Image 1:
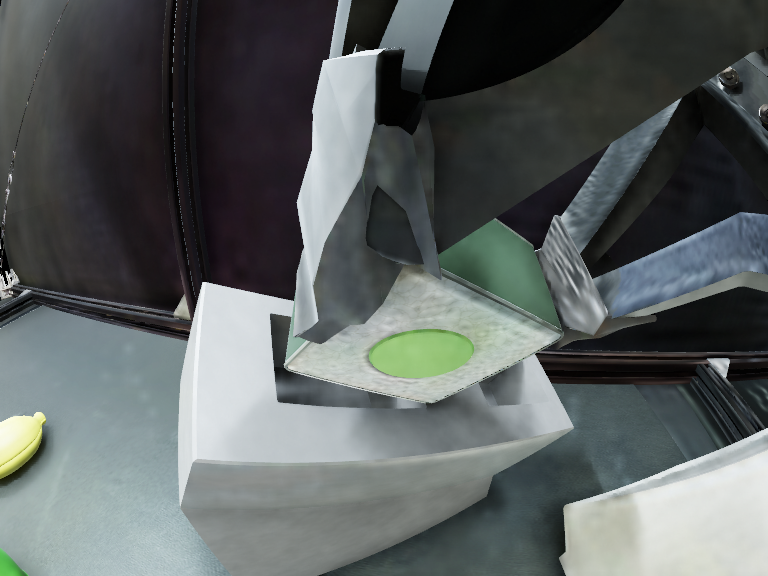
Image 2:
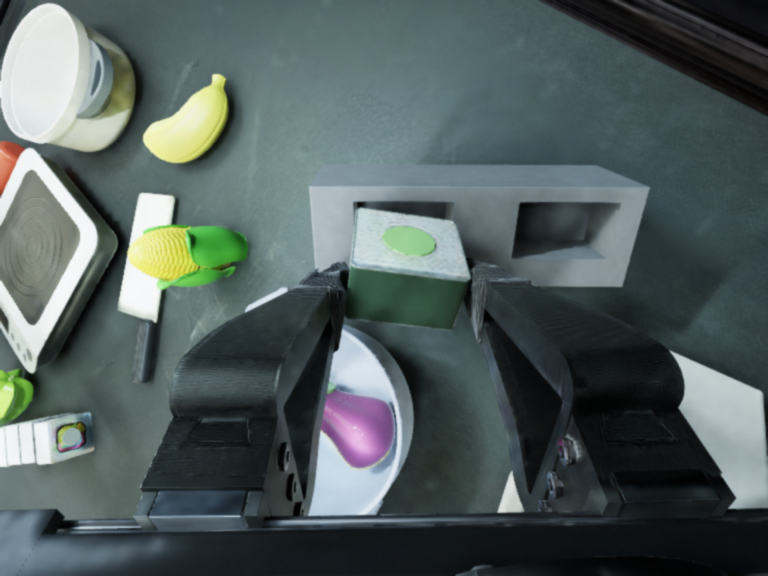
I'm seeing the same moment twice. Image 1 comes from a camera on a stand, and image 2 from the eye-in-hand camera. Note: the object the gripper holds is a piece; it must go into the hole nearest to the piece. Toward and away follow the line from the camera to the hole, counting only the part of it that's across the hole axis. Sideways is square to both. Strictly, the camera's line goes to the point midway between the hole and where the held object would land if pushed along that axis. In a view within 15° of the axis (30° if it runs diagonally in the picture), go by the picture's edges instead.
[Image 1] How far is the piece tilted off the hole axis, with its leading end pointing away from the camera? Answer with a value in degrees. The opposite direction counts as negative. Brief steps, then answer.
If it were straight, the piece would be seen about 49° from end-on
It's seen about 41° from end-on
Its tail end leans 49 - 41 = 8° toward the camera, so its leading end points away from the camera
So: +8
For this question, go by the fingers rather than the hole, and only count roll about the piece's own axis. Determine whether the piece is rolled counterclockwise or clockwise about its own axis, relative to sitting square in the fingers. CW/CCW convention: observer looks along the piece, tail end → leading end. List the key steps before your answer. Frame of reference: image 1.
Across its leading end, its midline runs from (287, 321) to (427, 364)
Square in the fingers, that would run from (286, 334) to (425, 353)
So it's rolled about 9° clockwise
So: Clockwise
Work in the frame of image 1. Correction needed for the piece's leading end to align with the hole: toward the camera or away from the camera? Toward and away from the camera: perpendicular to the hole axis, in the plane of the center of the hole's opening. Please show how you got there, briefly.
Image 1: leading end at (364, 346), hole at (350, 363)
Image 2: leading end at (401, 238), hole at (402, 230)
Let g be the gap along the axis, d the offset away from image 1's camera, and s the offset to the right in image 1
s ≈ -0.3 mm
In image 1 it looks 5.1 mm out along the axis: 0.71 g + 0.71 d = 5.1
In image 2 it looks 2.8 mm out along the axis: 0.32 g - 0.6 d + 0.73 s = 2.8
Solving: g = 8.0 mm, d = -0.8 mm
So: Away
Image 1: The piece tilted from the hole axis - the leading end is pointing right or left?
Left
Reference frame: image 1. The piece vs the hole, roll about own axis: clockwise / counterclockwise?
Clockwise
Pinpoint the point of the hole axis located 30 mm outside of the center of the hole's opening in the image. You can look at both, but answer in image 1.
(422, 278)
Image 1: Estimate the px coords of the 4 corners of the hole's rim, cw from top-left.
(269, 312), (401, 335), (427, 408), (277, 403)
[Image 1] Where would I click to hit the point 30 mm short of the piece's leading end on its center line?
(457, 275)
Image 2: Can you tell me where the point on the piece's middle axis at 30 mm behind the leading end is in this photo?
(404, 285)
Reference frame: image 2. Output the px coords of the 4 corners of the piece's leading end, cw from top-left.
(357, 206), (455, 220), (441, 266), (350, 255)
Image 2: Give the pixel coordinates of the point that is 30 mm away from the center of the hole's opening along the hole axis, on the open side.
(405, 258)
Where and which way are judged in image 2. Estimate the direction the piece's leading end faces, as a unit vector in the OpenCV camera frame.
[0.00, -0.61, 0.79]
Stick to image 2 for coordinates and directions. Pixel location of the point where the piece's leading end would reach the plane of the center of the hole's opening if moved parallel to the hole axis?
(401, 231)
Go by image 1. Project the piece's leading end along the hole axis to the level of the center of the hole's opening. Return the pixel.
(348, 364)
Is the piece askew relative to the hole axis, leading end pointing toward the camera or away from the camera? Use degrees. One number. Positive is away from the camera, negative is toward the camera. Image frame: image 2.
-12
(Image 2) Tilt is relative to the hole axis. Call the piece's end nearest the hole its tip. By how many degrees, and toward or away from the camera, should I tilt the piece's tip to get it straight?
12 degrees, away from the camera.
